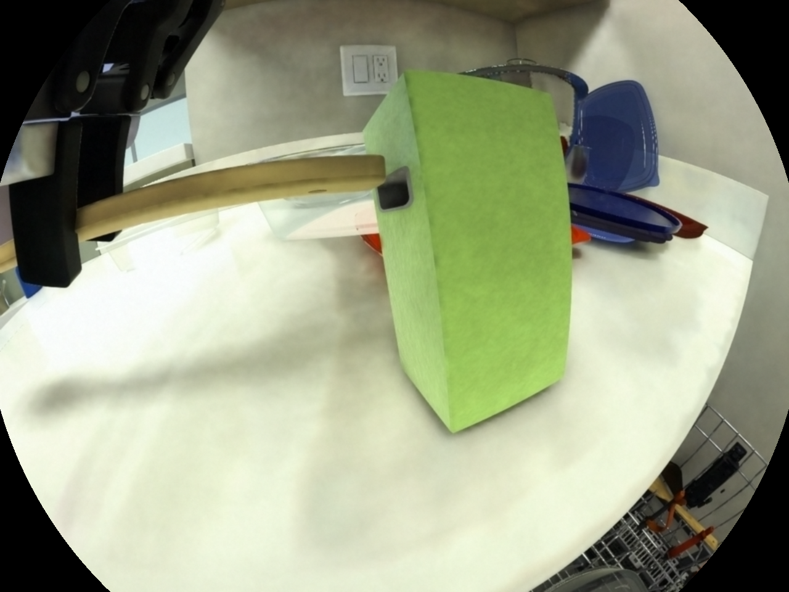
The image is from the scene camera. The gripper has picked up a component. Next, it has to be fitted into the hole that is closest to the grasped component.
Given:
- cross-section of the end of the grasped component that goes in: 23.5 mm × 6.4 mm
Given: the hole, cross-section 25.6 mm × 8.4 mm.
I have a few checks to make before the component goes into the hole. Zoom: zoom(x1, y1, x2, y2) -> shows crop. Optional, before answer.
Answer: zoom(80, 0, 500, 420)
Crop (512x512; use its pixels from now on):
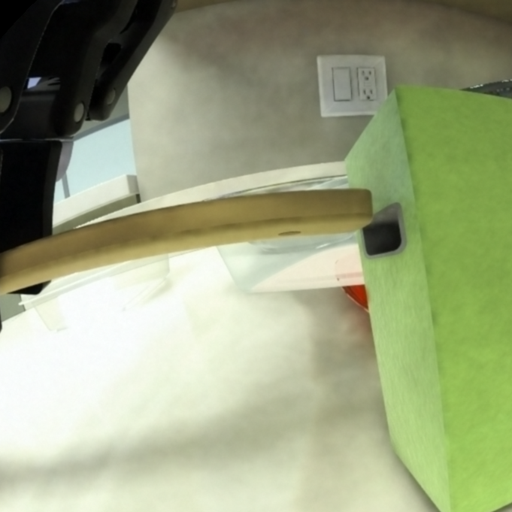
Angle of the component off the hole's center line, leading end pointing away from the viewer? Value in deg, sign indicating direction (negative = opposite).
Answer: 2.7
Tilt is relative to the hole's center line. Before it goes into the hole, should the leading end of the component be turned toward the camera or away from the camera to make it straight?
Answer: toward
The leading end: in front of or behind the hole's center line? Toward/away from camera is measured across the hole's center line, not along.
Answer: In front
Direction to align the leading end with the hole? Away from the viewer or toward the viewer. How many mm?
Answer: Away, 4 mm
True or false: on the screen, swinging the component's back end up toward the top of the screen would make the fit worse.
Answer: True
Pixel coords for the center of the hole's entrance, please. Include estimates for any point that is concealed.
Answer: x=379, y=235
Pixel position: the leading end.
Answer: x=361, y=213
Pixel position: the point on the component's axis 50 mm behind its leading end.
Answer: x=117, y=241
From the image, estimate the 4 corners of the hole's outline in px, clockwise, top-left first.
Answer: x=361, y=225, x=396, y=205, x=402, y=248, x=366, y=257
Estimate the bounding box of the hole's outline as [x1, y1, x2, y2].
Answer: [361, 205, 402, 257]
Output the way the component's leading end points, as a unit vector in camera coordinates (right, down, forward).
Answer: [0.93, -0.15, 0.34]
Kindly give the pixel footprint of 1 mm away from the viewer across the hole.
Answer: 1.4
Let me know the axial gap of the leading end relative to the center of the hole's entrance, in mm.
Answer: 4 mm
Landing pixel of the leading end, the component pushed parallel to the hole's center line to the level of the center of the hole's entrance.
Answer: x=381, y=211
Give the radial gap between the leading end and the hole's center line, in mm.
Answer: 6 mm
